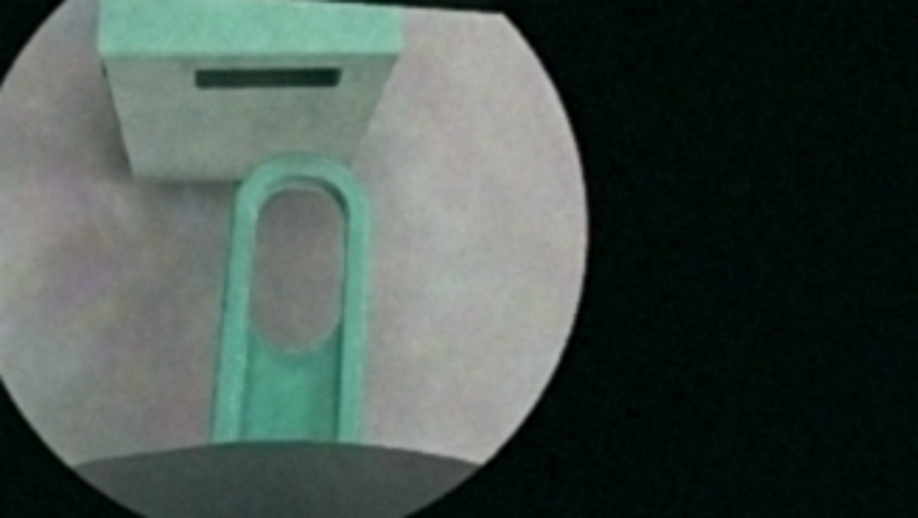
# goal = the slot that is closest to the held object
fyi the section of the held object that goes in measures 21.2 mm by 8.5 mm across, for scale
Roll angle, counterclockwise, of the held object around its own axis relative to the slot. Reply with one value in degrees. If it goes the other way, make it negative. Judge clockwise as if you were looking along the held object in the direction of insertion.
2

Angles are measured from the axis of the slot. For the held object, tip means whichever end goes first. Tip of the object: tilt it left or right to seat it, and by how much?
Left by 6°

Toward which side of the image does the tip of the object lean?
Right

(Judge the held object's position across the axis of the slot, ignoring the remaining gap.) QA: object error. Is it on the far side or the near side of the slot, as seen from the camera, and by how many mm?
Far side, 9.0 mm

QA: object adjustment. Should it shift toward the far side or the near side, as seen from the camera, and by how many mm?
Near side, 9.0 mm

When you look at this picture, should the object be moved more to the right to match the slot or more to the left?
left
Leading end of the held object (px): (304, 157)
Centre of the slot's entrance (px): (267, 78)
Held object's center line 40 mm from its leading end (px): (285, 429)
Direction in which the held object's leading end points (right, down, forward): [0.06, -0.93, 0.35]
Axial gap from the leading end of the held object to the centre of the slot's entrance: 10.1 mm
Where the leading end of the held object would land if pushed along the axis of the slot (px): (302, 95)
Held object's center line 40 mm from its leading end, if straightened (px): (313, 429)
